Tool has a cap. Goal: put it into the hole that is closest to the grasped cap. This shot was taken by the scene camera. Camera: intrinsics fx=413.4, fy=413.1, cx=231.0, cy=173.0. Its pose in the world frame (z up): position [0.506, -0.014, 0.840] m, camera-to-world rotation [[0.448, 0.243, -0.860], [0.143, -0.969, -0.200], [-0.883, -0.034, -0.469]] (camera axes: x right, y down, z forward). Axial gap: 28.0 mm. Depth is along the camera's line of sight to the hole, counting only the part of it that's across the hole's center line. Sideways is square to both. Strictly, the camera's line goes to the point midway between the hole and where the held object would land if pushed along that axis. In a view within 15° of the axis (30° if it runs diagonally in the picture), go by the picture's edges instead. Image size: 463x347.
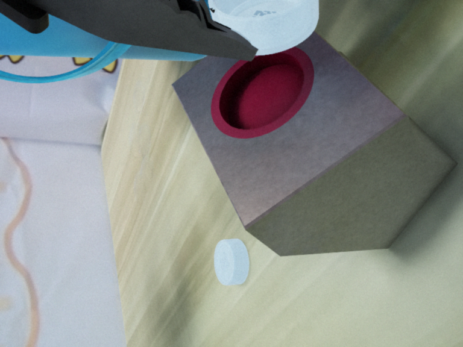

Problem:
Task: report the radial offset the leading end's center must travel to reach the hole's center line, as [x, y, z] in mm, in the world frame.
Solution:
[-12.9, -5.2, 8.6]

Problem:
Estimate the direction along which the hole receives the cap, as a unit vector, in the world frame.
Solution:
[-0.32, -0.52, -0.79]

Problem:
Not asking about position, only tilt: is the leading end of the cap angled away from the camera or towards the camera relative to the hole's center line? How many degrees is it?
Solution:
1 degree towards

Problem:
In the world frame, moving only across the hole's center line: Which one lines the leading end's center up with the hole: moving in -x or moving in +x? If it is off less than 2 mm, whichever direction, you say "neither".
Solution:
-x

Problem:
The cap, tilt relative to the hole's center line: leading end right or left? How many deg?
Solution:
19 degrees left

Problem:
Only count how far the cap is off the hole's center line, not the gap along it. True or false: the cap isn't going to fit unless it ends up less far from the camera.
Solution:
False

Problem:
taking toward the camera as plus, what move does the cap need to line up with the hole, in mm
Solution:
-8 mm
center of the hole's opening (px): x=259, y=89
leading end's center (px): x=267, y=26
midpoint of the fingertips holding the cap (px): x=279, y=23
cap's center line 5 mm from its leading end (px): x=265, y=11
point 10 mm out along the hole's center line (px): x=247, y=73
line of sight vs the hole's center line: 47 degrees
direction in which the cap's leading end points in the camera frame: [0.20, 0.62, 0.76]
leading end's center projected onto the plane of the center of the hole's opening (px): x=299, y=80
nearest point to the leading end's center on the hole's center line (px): x=223, y=39
